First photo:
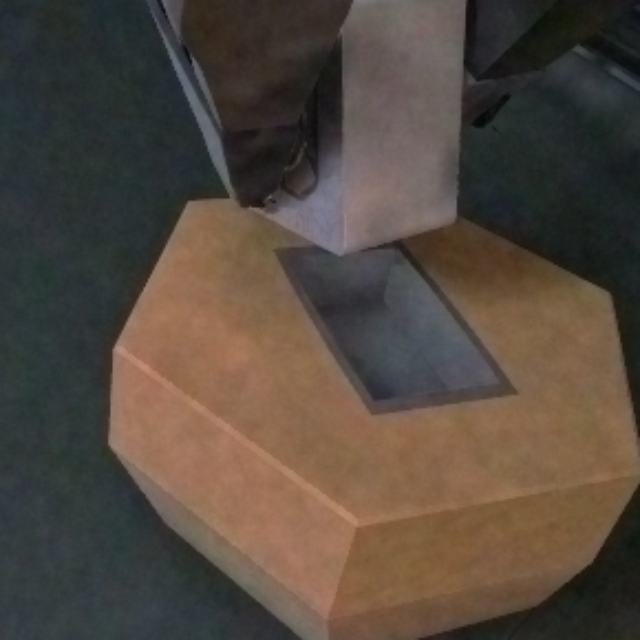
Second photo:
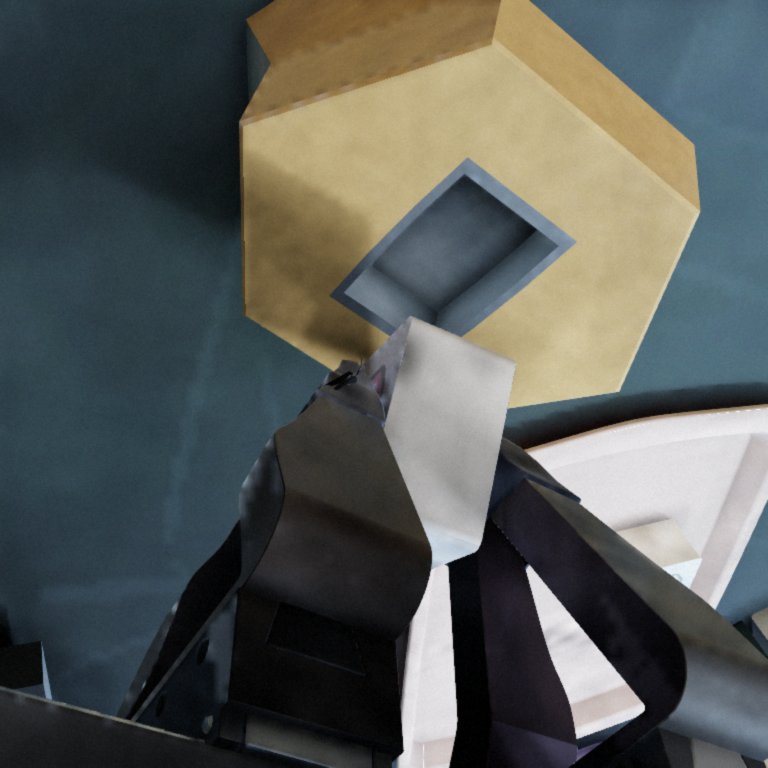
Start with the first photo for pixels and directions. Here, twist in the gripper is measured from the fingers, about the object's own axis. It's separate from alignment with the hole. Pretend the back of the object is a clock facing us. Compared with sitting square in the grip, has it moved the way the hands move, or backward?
It has moved backward, 7°.
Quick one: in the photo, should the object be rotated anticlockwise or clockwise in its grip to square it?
It should be rotated clockwise in its grip.
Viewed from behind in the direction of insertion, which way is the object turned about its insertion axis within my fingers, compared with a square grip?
Anticlockwise
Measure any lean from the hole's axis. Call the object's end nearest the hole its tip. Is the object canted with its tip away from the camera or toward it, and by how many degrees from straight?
Tip toward the camera, 9°
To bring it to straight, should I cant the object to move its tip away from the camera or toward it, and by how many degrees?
Tip away from the camera, 9°
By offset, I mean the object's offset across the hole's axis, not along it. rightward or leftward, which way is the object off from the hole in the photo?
leftward
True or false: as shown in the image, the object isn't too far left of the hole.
False
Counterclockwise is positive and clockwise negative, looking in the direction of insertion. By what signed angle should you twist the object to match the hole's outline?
-10°
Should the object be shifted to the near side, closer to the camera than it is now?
Yes
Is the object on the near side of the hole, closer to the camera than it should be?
No
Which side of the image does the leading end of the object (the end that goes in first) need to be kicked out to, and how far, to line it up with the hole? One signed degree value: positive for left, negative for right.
13°
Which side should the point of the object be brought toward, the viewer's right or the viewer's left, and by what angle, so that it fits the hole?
The viewer's left, 13°
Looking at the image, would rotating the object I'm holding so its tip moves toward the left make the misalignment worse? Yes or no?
No
